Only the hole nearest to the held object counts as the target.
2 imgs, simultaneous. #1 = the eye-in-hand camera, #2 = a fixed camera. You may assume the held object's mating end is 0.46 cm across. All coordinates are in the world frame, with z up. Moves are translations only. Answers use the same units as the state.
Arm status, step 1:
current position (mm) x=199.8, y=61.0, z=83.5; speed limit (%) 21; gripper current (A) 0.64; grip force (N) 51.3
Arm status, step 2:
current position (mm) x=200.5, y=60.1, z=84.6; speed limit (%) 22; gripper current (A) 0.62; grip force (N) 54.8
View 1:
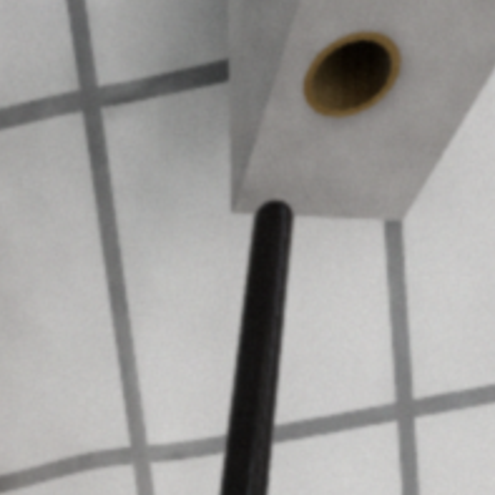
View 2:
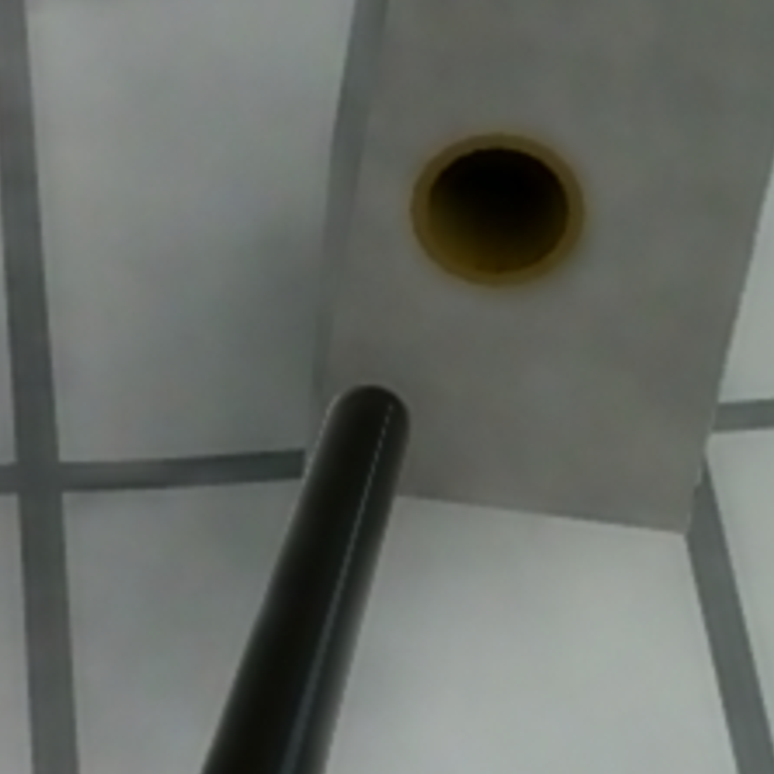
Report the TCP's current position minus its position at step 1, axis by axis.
x=0.7, y=-0.9, z=1.1
